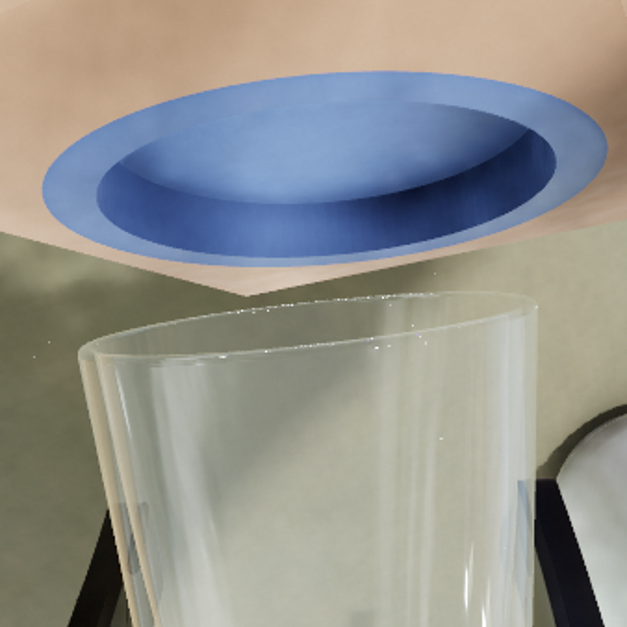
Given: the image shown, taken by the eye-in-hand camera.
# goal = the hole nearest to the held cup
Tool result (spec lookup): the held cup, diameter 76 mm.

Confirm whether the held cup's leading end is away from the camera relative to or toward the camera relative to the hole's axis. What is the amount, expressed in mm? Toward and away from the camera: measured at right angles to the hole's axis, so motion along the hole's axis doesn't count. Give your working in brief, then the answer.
Leading end at x=310, y=317, hole at x=329, y=198
Gap along the axis ≈ 18.2 mm
Pushed straight in, it lands at x=304, y=215
Its miss has a component of 15.0 px away from the camera
Scale that way ≈ 1.76 px/mm
Offset = 15.0 / 1.76 = 8.5 mm
Answer: Away, 8.5 mm
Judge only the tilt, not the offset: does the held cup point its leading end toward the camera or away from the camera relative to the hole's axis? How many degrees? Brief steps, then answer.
If it were straight, the held cup would be seen about 80° from end-on
It's seen about 95° from end-on
Its tail end leans 95 - 80 = 15° away from the camera, so its leading end points toward the camera
Answer: Toward, 15°
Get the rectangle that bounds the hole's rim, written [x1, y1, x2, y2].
[96, 101, 556, 257]
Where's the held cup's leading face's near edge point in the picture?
x=309, y=346
